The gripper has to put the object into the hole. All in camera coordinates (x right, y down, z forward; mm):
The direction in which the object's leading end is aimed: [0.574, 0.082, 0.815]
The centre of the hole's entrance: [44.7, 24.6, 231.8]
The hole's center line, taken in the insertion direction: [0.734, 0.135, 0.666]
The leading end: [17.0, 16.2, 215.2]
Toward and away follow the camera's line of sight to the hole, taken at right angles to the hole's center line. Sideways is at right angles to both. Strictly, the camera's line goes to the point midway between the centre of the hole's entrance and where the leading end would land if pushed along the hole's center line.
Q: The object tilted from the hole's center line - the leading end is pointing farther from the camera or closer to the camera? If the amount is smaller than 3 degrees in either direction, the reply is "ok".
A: farther
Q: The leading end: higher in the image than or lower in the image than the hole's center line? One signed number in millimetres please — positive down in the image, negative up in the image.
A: -3.9
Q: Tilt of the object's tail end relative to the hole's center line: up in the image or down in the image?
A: down
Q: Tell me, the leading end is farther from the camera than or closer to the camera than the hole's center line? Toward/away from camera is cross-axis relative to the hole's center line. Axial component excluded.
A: farther
